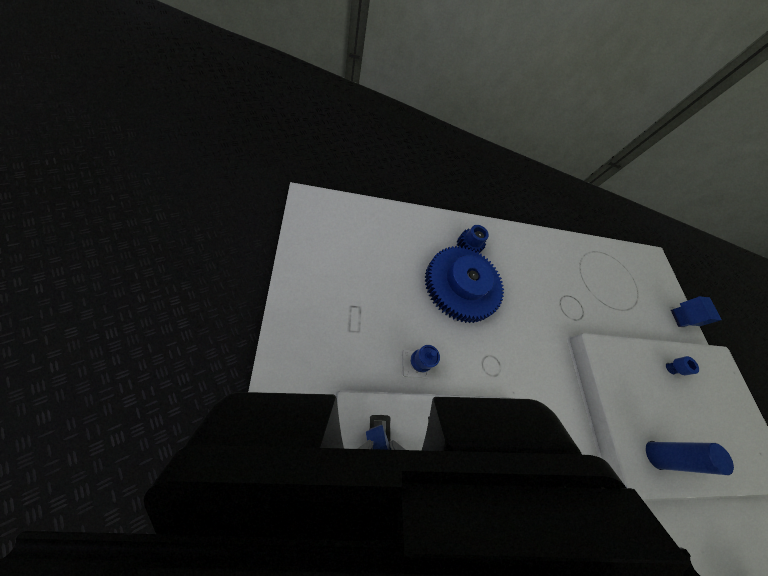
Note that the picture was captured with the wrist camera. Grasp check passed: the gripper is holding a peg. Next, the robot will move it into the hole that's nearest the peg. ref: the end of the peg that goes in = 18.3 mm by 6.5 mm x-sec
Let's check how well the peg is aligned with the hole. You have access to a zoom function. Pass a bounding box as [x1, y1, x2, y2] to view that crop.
[330, 400, 430, 500]
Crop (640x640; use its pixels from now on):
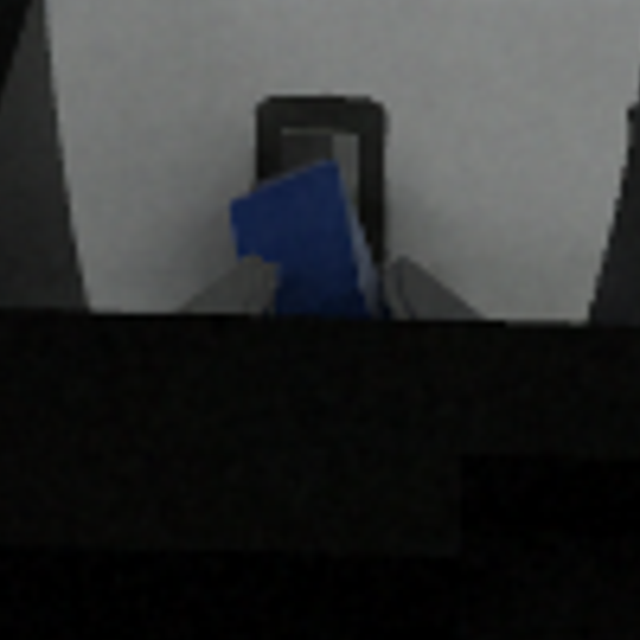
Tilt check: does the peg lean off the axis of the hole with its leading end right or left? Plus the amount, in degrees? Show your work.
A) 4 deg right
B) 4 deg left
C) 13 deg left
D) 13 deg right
Leading end at (328, 276)
10 mm back along its center line: (328, 311)
If it were straight, that would be at (355, 278)
The difference has a component of 26.3 px left
At about 12.0 px/mm, that's 26.3 / 12.0 = 2.2 mm
Its back end leans asin(2.2 / 10) = 13° that way, so its leading end points right
So: D
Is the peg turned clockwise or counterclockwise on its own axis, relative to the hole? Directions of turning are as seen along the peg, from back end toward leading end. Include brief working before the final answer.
Across its leading end, its midline runs from (293, 290) to (363, 262)
Matched to the hole, that would run from (290, 274) to (365, 277)
So it's rolled about 23° counterclockwise
So: Counterclockwise
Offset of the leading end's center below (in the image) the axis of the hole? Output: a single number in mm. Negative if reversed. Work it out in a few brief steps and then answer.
Leading end at (328, 276), hole at (319, 247)
Gap along the axis ≈ 3.3 mm
Pushed straight in, it lands at (319, 275)
Its miss has a component of 28.4 px toward the bottom of the picture
Scale that way ≈ 12.79 px/mm
Offset = 28.4 / 12.79 = 2.2 mm
So: 2.2
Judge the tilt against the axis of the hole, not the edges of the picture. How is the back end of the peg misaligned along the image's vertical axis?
Tilted down
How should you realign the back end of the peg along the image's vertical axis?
Tilt it up
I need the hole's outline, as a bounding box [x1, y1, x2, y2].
[275, 125, 361, 374]
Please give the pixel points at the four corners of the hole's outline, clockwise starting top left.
(280, 125), (361, 127), (360, 374), (275, 374)
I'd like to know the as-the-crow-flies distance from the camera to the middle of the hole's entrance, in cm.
19.0 cm
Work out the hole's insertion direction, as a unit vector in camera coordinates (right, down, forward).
[-0.23, 0.43, 0.87]
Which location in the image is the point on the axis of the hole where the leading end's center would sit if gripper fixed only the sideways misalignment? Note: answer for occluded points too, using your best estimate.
(328, 247)
